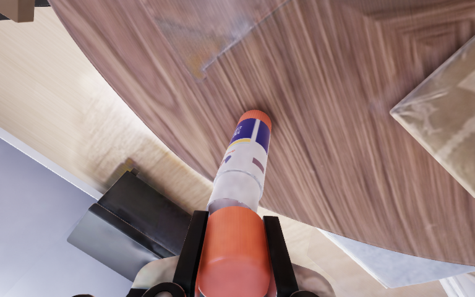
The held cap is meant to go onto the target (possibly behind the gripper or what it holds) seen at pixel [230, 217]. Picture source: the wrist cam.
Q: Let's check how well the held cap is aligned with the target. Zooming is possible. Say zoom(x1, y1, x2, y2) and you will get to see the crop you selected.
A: zoom(130, 147, 280, 297)
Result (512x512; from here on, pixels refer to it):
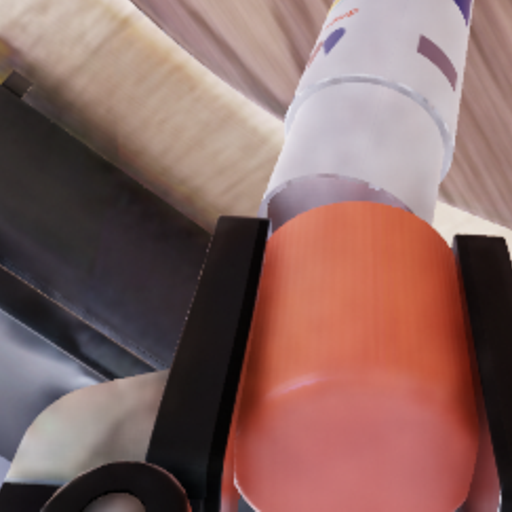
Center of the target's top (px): [341, 239]
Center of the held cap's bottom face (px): [356, 281]
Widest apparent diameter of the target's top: 176 px
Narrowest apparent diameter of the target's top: 118 px
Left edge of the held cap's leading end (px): [254, 267]
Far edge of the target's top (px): [328, 293]
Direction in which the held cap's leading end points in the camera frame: [-0.01, -0.42, 0.91]
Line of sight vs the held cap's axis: 44.5 degrees
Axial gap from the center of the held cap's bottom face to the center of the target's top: 0.47 cm
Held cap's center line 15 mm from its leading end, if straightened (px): [331, 388]
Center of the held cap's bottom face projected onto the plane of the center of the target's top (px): [363, 253]
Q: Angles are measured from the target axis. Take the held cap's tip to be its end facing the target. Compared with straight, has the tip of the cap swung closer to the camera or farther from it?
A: farther
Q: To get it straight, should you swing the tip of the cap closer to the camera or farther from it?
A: closer
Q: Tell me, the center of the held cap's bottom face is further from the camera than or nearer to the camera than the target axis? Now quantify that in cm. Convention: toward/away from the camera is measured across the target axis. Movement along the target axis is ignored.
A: Further, 0.17 cm
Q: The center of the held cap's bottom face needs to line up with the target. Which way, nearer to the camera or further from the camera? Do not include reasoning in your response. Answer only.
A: Nearer
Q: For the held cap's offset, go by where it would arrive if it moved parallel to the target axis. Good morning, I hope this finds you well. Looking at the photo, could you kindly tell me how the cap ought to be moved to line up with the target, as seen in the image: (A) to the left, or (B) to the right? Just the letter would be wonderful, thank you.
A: A
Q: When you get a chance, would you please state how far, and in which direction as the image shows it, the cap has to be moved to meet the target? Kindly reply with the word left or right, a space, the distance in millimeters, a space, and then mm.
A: left 3.4 mm
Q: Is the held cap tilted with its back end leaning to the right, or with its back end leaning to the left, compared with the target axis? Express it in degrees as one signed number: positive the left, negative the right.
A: -9.7
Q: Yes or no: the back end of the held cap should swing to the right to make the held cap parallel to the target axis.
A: No
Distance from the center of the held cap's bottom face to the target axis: 0.37 cm
